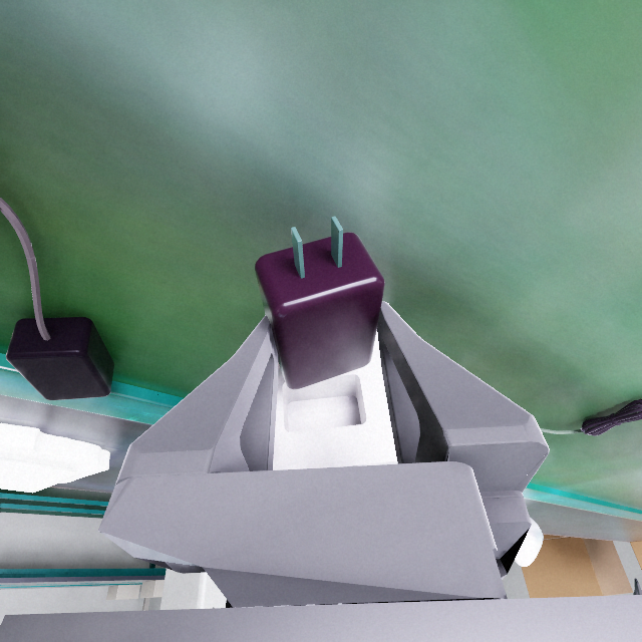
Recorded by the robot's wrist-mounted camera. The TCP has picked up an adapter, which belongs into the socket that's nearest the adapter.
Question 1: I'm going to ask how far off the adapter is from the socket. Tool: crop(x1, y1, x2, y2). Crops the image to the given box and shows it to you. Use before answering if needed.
crop(190, 140, 500, 450)
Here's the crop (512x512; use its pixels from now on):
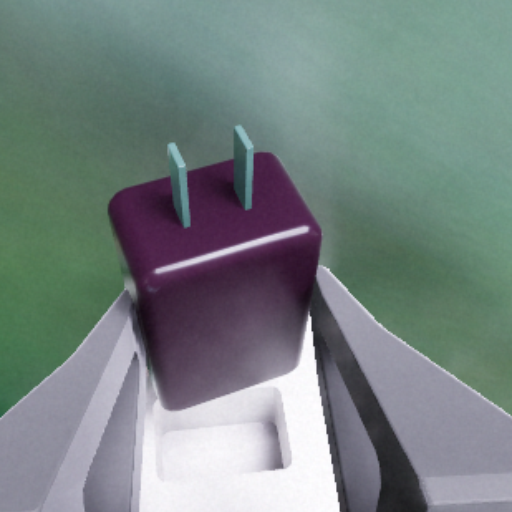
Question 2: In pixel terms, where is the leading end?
[218, 356]
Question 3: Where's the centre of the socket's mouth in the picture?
[221, 432]
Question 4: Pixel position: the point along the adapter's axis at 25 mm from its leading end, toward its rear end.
[216, 305]
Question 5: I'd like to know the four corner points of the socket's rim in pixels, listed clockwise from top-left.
[152, 398], [280, 385], [294, 468], [156, 483]
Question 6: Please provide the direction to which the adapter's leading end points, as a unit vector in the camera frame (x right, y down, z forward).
[0.02, 0.56, 0.83]
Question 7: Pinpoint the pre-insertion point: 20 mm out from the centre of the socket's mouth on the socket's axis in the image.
[219, 403]
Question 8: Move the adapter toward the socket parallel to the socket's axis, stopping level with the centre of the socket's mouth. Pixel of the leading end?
[220, 399]
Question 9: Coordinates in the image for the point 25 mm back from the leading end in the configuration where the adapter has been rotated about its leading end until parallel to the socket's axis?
[215, 305]
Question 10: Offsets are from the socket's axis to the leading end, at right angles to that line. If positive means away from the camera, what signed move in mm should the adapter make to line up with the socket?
-11 mm
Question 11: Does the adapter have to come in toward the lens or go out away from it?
in
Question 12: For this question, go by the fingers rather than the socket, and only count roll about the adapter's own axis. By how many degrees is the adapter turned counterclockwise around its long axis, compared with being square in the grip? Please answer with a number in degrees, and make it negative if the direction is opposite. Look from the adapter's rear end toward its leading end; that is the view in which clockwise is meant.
18.3
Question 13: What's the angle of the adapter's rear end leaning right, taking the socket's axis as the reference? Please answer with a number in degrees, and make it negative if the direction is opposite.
0.5
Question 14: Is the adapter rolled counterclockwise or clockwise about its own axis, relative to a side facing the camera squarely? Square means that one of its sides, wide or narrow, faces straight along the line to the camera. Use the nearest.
Counterclockwise
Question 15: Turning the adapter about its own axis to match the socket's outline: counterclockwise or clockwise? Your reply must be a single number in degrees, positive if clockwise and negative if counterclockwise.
14.5
